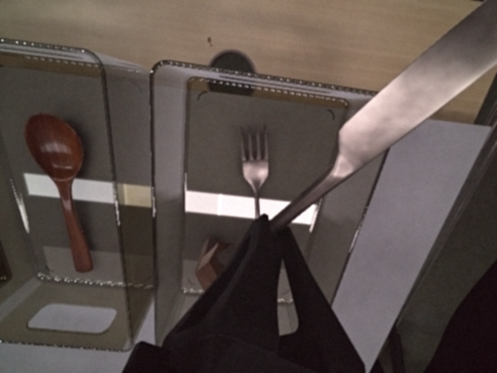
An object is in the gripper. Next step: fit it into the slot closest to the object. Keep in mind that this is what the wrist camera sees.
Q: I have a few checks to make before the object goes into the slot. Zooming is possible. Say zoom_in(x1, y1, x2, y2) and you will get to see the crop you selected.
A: zoom_in(170, 210, 270, 310)
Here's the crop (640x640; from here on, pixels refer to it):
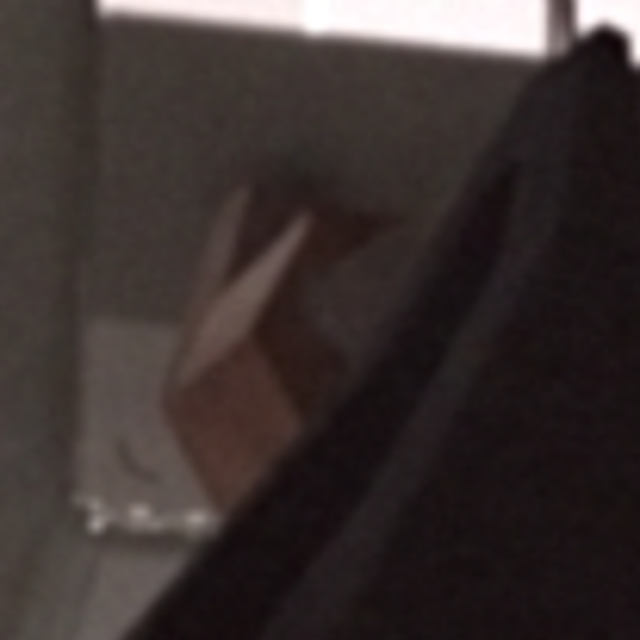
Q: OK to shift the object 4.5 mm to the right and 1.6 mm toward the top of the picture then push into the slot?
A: Not yet. Tilt the object's back end 6.5° to the left and 8.7° toward the bottom of the picture, pivoting on its leading end. Then make that move, and guide it straight in.
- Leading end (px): [358, 337]
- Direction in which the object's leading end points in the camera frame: [-0.50, 0.58, 0.64]
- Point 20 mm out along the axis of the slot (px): [444, 293]
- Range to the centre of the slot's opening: 19.9 cm
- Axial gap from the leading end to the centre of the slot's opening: 2.7 mm
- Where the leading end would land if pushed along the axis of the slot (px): [351, 342]
